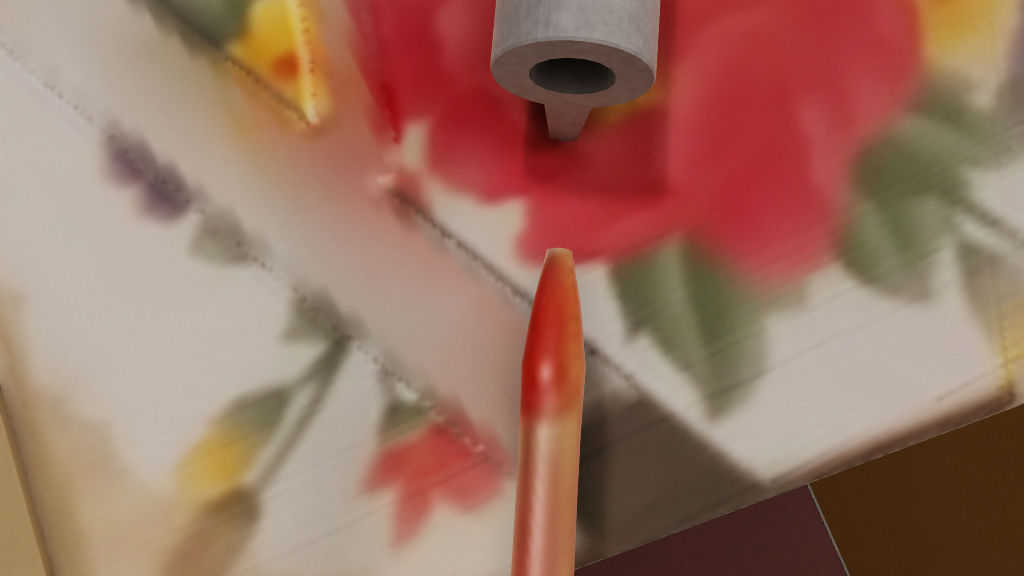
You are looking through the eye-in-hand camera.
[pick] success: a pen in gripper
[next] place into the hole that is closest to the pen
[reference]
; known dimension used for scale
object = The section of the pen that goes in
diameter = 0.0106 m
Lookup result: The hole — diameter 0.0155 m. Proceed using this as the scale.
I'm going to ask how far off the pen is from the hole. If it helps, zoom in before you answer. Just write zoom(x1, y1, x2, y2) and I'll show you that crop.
zoom(330, 0, 860, 530)
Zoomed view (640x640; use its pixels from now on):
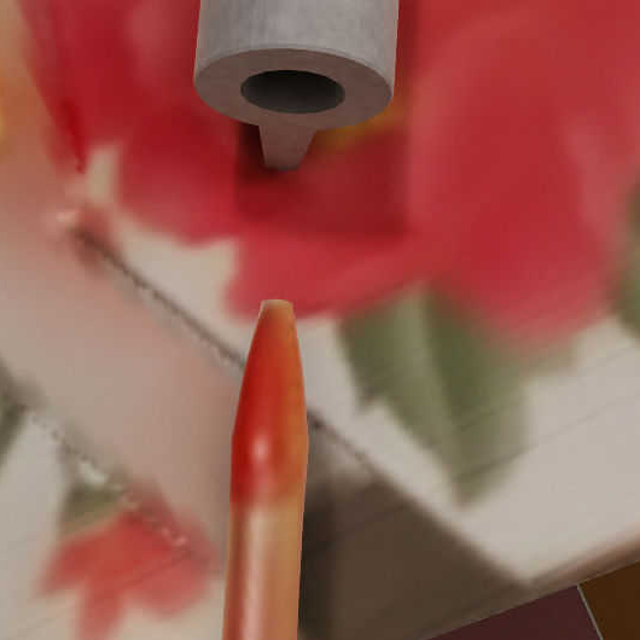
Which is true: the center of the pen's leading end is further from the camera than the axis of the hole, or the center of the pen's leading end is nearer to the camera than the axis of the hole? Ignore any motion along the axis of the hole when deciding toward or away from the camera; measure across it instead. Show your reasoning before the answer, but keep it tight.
Leading end at (277, 303), hole at (292, 92)
Gap along the axis ≈ 32.8 mm
Pushed straight in, it lands at (293, 85)
Its miss has a component of 7.5 px nearer to the camera
Scale that way ≈ 2.82 px/mm
Offset = 7.5 / 2.82 = 2.7 mm
=> Nearer
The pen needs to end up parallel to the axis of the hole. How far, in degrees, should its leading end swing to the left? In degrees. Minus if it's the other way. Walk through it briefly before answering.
Leading end at (277, 303)
30 mm back along its center line: (266, 517)
If it were straight, that would be at (260, 518)
The difference has a component of 5.1 px to the right
At about 7.41 px/mm, that's 5.1 / 7.41 = 0.7 mm
Its back end leans asin(0.7 / 30) = 1° that way, so its leading end points to the left
=> -1
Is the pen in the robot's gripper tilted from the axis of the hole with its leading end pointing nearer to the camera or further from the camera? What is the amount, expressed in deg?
Further, 2°
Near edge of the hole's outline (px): (294, 69)
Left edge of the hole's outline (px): (239, 89)
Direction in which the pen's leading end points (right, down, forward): [0.06, -0.97, 0.23]
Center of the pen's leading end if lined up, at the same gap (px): (276, 307)
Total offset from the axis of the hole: 2.7 mm
